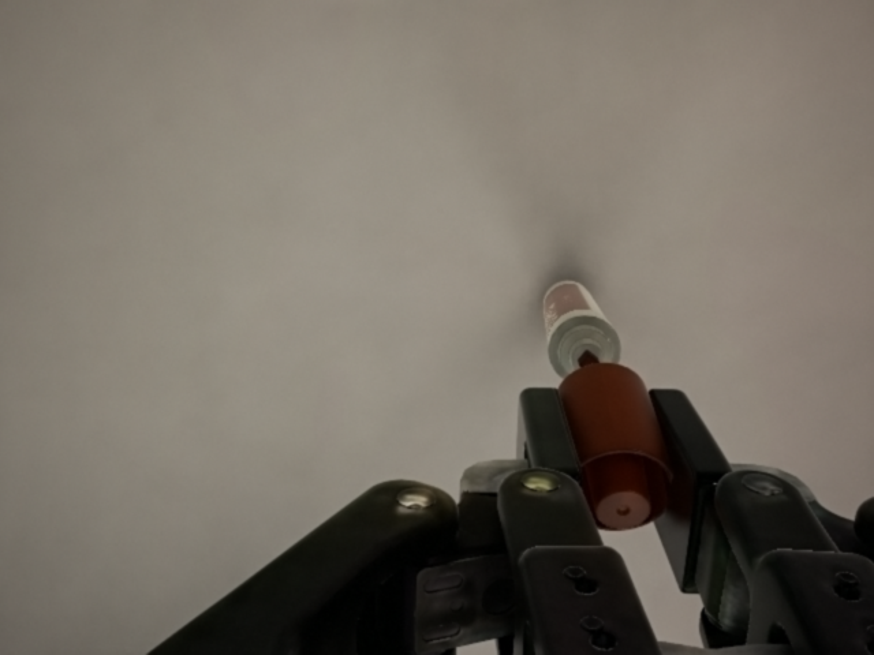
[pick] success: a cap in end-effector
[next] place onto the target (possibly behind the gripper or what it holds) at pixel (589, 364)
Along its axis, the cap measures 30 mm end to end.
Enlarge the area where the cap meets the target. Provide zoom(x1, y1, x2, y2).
zoom(490, 290, 720, 520)
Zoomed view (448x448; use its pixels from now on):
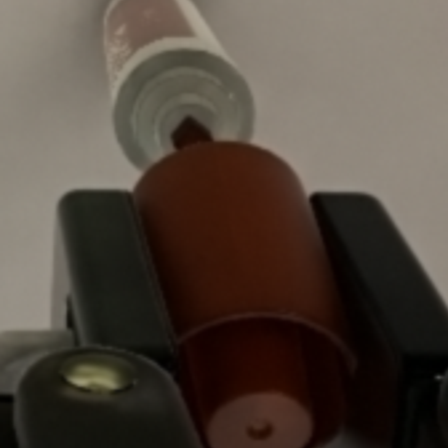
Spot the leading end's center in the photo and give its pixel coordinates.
(215, 211)
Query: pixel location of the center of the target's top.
(194, 144)
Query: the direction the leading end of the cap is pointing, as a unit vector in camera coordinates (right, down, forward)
[0.03, -0.55, 0.83]
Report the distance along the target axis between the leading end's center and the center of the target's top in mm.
Unclear from nearly end-on: probably 15 to 36 mm. A look from the side would help.
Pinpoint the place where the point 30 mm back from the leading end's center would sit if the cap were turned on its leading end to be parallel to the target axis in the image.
(246, 296)
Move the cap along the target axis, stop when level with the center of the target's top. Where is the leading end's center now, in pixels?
(196, 158)
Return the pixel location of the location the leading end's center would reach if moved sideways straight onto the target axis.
(213, 195)
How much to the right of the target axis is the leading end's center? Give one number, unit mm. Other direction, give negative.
+0.3
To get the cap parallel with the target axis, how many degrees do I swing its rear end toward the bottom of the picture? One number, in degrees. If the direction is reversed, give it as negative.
-25
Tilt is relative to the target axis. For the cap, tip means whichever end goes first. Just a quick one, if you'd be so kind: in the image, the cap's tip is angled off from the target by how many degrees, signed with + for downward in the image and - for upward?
-25°
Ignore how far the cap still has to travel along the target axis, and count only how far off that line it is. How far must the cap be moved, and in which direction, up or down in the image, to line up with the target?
1.6 mm up
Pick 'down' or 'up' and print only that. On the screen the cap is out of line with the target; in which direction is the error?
down
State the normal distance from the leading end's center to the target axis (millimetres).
1.7 mm
